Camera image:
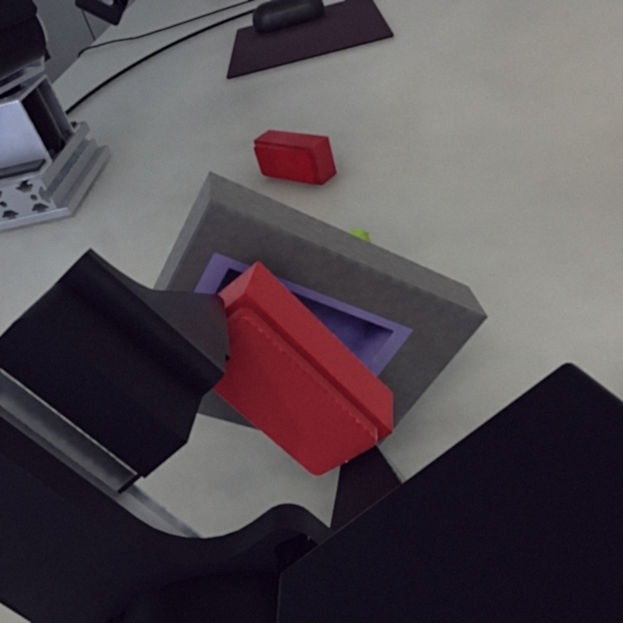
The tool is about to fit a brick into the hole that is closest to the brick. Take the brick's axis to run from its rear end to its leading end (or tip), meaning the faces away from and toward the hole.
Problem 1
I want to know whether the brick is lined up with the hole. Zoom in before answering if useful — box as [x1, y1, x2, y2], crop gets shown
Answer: [90, 120, 450, 480]
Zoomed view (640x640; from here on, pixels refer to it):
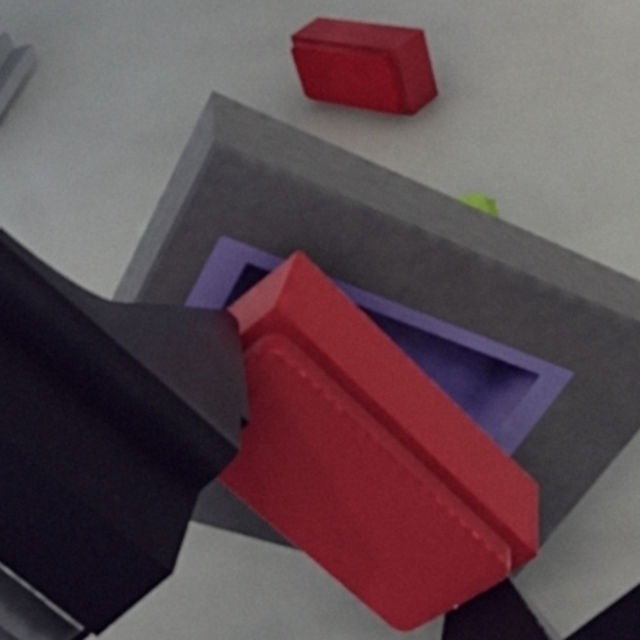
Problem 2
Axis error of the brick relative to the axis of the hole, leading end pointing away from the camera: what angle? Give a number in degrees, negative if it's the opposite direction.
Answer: 7
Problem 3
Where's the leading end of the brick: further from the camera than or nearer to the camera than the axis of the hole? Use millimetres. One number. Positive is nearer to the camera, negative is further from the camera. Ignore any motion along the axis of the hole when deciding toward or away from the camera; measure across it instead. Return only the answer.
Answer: 3
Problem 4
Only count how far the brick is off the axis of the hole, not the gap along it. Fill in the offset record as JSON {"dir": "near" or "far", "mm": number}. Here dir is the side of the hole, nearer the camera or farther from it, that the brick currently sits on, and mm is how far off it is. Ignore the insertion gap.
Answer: {"dir": "near", "mm": 3}
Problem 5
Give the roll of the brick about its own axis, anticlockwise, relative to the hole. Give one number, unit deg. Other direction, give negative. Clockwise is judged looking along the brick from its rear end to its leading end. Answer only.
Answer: -18
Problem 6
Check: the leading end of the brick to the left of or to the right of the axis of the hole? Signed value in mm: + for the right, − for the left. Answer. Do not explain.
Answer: -1
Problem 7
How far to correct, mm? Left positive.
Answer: -1 mm
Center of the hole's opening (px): (362, 384)
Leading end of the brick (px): (361, 418)
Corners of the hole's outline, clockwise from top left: (246, 261), (541, 374), (457, 485), (174, 394)
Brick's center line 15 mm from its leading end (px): (349, 469)
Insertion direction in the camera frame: [-0.15, -0.59, 0.80]
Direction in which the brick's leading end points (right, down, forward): [0.11, -0.52, 0.85]
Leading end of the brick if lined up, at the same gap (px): (371, 431)
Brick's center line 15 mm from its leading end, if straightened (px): (372, 474)
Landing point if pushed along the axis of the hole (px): (352, 371)
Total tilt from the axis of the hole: 16 degrees
